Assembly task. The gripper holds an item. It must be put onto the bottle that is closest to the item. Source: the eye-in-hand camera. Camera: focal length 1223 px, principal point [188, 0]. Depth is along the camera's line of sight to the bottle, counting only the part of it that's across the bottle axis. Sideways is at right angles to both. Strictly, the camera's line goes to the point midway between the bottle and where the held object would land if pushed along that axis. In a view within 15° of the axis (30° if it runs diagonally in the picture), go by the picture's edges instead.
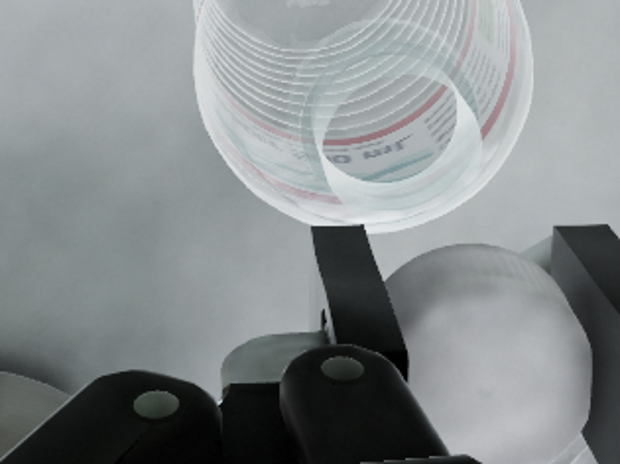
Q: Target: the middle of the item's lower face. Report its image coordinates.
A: [466, 343]

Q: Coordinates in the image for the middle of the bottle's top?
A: [390, 127]

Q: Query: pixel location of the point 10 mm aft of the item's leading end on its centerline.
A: [484, 384]

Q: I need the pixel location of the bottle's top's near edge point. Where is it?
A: [354, 49]

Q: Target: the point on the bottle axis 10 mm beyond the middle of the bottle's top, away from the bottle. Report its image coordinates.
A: [401, 149]

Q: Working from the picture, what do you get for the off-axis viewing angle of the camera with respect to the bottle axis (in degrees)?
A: 21

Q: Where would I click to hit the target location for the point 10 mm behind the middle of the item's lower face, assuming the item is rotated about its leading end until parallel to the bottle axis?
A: [485, 385]

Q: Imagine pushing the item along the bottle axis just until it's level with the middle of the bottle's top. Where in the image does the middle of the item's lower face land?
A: [410, 217]

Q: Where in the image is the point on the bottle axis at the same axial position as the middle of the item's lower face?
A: [442, 233]

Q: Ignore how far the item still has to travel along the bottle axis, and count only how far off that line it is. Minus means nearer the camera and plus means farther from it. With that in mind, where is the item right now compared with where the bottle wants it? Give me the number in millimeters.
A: +15.3 mm

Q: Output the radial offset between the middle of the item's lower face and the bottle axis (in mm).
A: 15.6
